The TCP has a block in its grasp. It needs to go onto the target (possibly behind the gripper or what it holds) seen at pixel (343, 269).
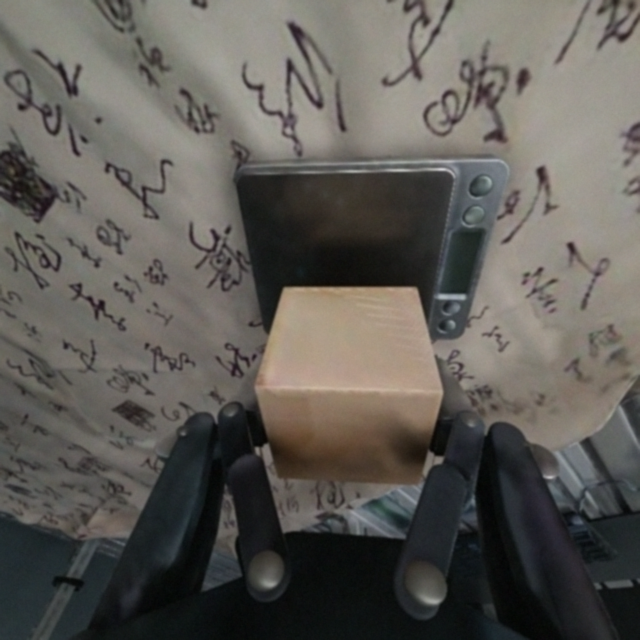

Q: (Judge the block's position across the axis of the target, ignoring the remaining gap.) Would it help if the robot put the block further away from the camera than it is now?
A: No
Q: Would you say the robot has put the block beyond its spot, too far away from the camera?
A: Yes
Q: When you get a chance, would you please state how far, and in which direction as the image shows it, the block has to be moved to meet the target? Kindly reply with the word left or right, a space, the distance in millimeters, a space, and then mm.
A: left 4.8 mm
